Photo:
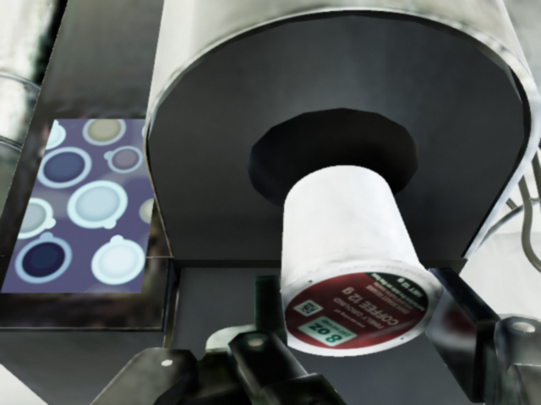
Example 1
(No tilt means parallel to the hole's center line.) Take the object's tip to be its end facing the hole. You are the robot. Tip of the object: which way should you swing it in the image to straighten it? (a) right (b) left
a

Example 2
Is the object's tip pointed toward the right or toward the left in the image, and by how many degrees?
Toward the left, 3°

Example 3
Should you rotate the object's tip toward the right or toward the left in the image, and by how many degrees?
Toward the right, 3°

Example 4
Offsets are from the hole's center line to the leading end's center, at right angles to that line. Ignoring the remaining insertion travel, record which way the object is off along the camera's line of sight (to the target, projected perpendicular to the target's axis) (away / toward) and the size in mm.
Away, 12.8 mm

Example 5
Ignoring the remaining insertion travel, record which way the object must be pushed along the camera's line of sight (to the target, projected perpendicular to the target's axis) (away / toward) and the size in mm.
Toward, 12.8 mm

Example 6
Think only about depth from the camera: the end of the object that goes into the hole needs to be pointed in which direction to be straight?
Toward the camera
